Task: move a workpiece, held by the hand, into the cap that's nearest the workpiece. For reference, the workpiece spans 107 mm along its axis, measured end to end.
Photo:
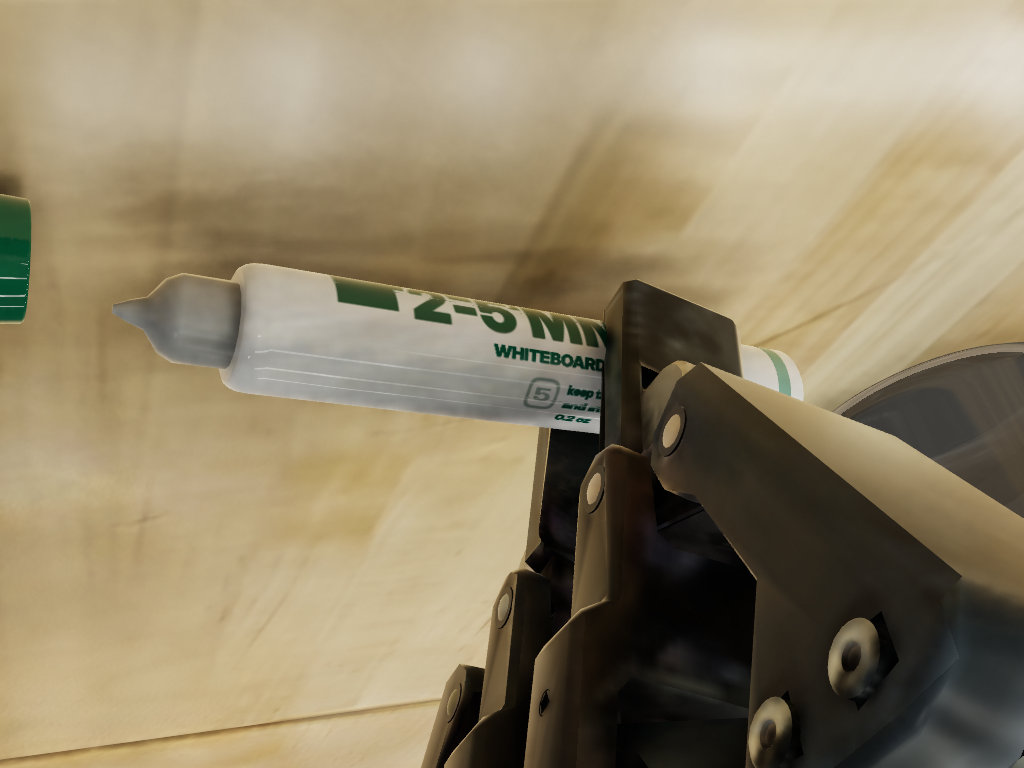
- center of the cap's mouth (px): [26, 261]
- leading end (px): [112, 308]
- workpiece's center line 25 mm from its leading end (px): [303, 335]
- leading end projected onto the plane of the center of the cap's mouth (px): [23, 302]
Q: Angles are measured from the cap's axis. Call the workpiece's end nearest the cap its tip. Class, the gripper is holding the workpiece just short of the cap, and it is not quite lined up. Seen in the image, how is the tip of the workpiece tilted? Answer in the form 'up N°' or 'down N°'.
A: up 4°
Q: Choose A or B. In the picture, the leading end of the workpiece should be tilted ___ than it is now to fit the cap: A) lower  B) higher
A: A
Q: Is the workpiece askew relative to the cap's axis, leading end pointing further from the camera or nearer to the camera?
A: further
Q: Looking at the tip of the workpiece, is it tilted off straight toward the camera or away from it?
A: Away
